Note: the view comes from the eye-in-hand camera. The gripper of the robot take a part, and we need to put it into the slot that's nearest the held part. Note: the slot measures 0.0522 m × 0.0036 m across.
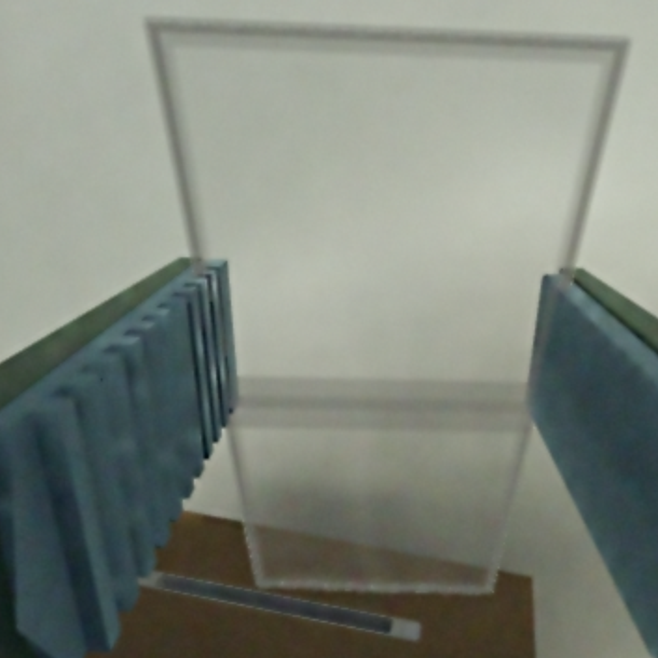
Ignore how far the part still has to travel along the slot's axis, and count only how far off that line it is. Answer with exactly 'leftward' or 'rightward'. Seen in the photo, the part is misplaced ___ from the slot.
rightward
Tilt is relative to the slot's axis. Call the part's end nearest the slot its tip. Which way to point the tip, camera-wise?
Toward the camera.
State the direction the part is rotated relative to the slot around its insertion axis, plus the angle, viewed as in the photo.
counterclockwise, 10°
